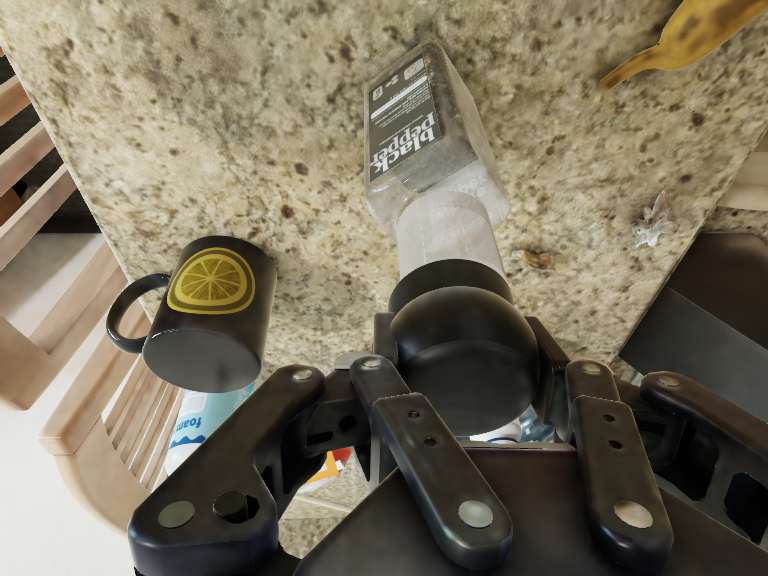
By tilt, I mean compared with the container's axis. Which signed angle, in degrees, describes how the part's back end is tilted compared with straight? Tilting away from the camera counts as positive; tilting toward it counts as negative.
-9°
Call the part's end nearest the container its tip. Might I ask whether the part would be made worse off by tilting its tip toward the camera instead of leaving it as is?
No
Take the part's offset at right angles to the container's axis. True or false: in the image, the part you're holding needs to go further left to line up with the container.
False
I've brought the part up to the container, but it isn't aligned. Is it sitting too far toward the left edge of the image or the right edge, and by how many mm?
The left edge, 3 mm
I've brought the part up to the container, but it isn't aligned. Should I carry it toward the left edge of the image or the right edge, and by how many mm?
The right edge, 3 mm
